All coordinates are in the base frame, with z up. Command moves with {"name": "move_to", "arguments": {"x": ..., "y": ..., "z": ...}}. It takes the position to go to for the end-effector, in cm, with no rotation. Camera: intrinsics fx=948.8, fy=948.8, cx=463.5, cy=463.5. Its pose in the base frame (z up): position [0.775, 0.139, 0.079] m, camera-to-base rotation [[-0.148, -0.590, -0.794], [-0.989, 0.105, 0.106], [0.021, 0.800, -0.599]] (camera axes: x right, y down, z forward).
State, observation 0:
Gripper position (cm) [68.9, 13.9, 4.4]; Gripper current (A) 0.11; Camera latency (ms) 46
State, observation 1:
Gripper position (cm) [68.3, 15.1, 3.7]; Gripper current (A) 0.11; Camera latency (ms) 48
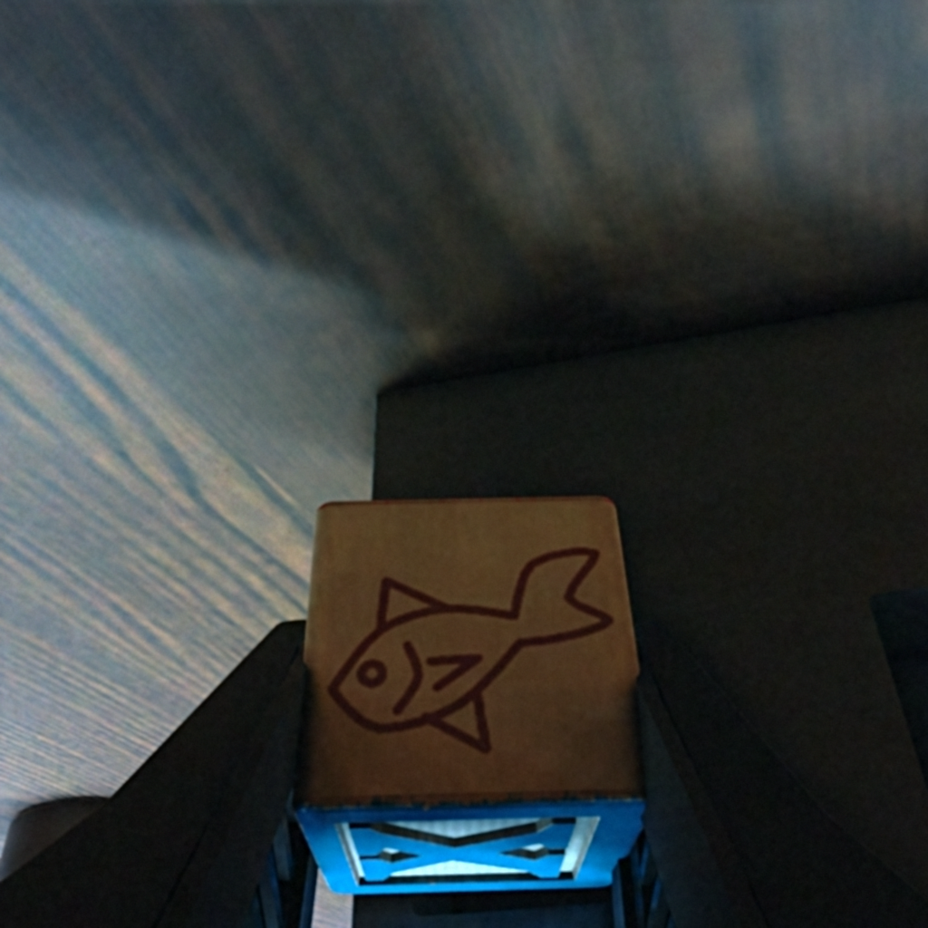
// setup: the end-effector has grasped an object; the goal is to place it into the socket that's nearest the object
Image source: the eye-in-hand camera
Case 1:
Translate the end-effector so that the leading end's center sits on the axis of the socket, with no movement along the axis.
{"name": "move_to", "arguments": {"x": 68.4, "y": 14.3, "z": 3.7}}
